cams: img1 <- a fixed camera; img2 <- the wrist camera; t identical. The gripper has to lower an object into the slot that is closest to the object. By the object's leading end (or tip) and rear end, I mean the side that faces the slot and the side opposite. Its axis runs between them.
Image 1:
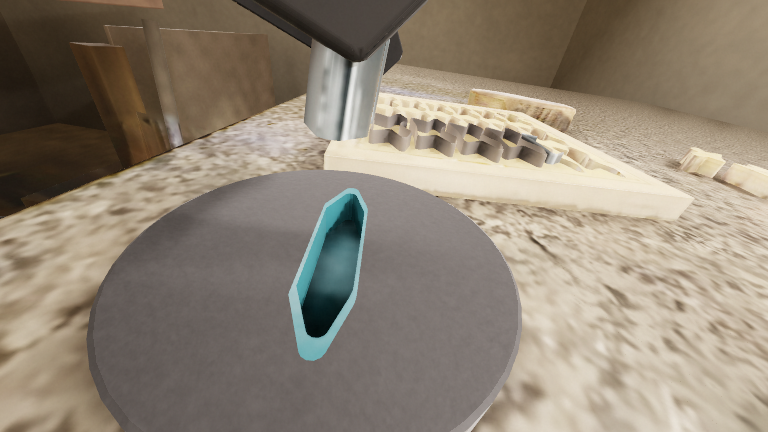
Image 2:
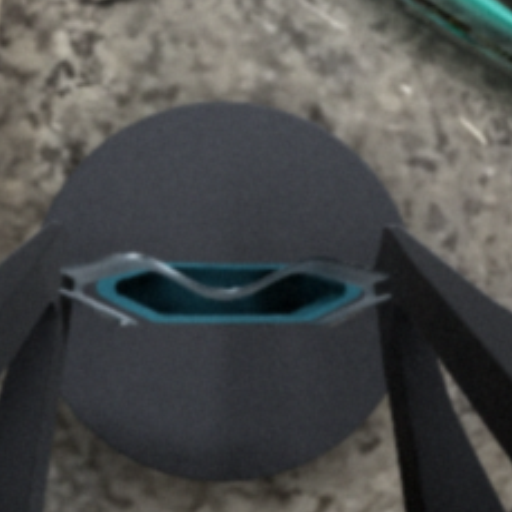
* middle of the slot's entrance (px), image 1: (337, 242)
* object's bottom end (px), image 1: (347, 122)
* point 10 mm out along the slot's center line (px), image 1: (338, 214)
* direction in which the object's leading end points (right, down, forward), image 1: [-0.22, 0.89, 0.39]
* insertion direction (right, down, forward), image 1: [-0.13, 0.83, 0.54]
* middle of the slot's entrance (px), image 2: (234, 293)
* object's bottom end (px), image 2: (223, 298)
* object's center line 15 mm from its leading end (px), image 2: (224, 294)
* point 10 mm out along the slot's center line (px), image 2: (241, 294)
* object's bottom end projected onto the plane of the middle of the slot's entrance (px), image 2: (201, 293)
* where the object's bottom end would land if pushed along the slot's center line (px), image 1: (341, 225)
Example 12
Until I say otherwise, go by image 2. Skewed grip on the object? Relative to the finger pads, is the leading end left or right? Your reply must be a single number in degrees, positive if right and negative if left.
0
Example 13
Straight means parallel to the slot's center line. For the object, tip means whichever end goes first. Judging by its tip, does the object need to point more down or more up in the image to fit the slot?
up
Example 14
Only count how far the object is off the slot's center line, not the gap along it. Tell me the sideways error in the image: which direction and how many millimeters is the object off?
Left, 8 mm
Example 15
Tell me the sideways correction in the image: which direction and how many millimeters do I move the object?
Right, 8 mm
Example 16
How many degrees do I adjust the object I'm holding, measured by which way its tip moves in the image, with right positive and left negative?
-9°
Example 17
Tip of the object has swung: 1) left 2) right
2
